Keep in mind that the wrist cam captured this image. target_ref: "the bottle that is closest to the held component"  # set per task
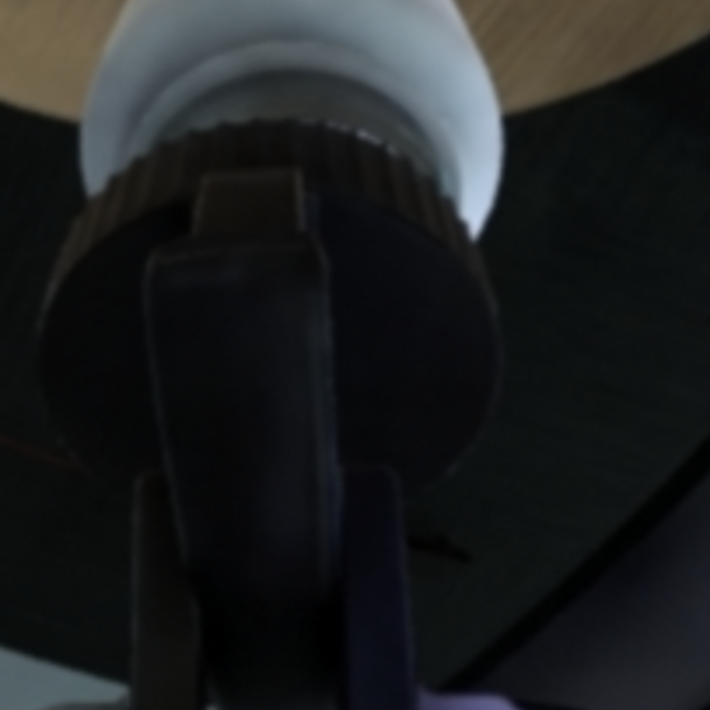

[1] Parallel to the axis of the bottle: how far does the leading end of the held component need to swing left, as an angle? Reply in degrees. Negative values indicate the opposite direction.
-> -1
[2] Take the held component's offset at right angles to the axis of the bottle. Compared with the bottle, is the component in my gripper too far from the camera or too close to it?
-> It's too close to the camera.
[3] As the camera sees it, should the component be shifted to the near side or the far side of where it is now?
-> the far side
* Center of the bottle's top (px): (293,257)
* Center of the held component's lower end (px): (270,307)
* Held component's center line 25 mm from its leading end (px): (270,411)
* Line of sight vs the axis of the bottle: 34°
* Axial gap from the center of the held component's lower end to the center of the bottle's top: 19.6 mm
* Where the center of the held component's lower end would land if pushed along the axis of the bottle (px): (271,241)
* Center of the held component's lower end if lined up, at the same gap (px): (294,325)
